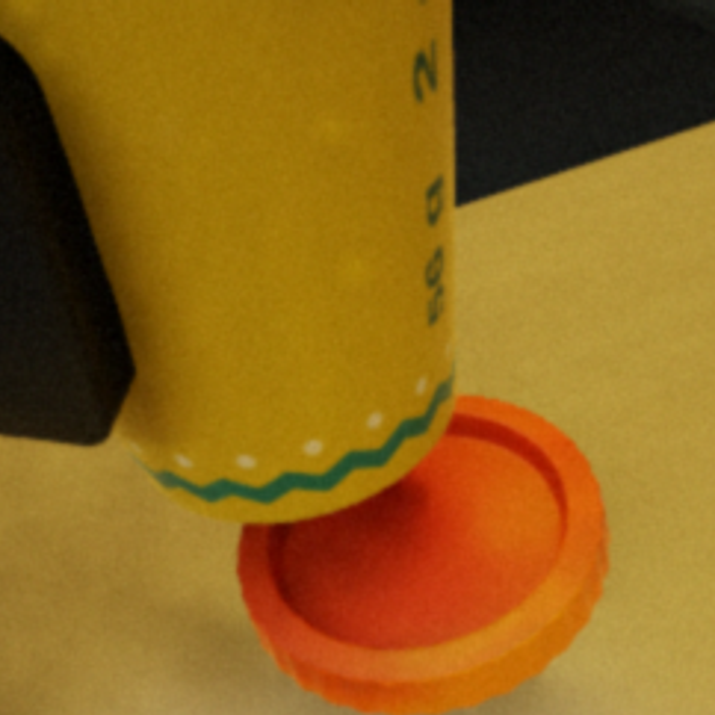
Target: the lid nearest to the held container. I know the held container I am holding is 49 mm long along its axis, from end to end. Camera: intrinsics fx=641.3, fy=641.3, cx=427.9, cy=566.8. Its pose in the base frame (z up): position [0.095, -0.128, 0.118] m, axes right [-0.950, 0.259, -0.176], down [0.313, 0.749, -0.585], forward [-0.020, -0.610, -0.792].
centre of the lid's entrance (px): [412, 514]
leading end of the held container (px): [299, 407]
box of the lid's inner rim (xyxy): [270, 413, 565, 646]
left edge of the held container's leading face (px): [143, 453]
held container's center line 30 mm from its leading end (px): [182, 73]
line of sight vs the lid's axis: 43 degrees
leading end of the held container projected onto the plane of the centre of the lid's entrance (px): [347, 518]
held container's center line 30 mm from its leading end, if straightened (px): [160, 80]

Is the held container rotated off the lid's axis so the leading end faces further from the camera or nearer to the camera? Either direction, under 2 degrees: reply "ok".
ok

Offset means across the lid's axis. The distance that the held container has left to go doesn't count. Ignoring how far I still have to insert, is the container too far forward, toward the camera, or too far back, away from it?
It's too far back.

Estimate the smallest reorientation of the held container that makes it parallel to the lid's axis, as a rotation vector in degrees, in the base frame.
[0, 3, 0]

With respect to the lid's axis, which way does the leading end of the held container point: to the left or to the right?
left

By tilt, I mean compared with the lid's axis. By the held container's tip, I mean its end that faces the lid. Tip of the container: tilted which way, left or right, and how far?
3° to the left

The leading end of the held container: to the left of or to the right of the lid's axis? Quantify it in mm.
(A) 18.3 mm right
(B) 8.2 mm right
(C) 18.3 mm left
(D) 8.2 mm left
D

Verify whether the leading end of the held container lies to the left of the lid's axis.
yes

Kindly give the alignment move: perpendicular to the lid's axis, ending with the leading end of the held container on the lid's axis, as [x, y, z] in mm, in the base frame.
[-8.3, 2.8, 0.0]
